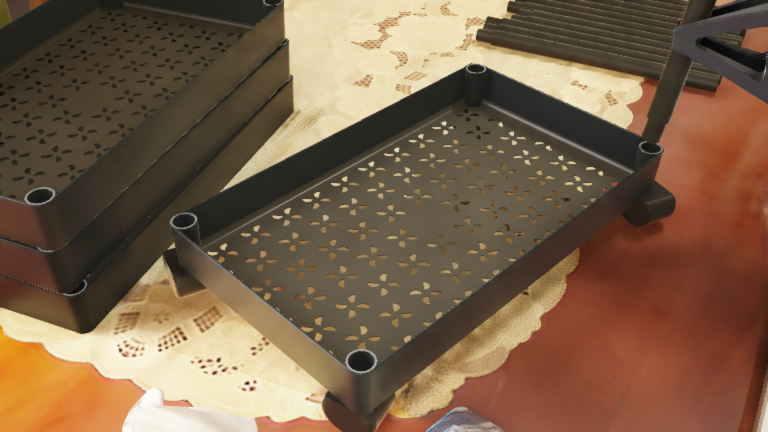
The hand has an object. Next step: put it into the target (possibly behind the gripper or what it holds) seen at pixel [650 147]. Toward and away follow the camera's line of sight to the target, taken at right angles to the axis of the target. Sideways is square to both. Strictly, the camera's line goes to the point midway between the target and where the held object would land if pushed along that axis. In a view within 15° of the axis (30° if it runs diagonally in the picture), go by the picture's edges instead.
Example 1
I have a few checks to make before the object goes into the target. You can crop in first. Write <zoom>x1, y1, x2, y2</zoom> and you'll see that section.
<zoom>600, 80, 700, 180</zoom>
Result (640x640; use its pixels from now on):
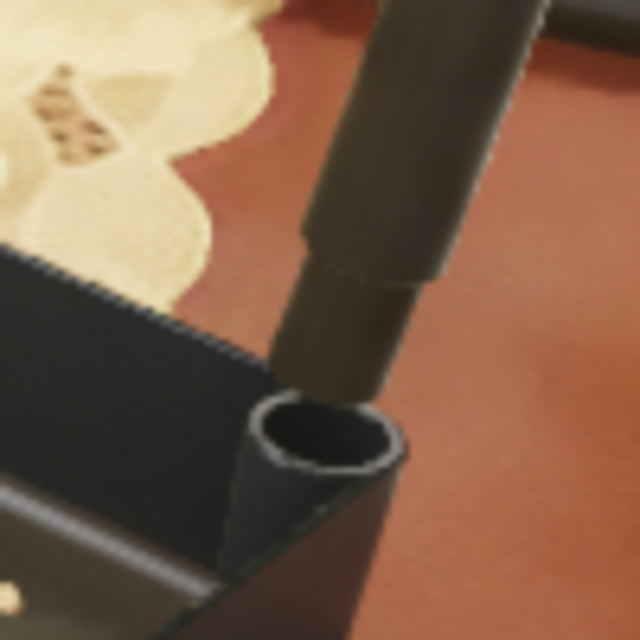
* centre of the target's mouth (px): [325, 432]
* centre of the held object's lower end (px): [323, 377]
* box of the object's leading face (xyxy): [264, 346, 382, 409]
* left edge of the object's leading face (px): [265, 360]
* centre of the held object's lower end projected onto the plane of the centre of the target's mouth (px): [308, 438]
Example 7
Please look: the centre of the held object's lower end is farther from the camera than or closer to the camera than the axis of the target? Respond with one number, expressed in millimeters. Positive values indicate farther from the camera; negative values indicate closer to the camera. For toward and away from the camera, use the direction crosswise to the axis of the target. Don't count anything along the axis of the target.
-2
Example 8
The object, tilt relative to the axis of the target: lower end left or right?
left
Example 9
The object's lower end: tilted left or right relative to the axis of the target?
left
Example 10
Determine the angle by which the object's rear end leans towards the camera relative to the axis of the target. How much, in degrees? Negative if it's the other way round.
-4
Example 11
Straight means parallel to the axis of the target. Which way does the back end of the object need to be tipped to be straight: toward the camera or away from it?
The back end needs to be tipped toward the camera.
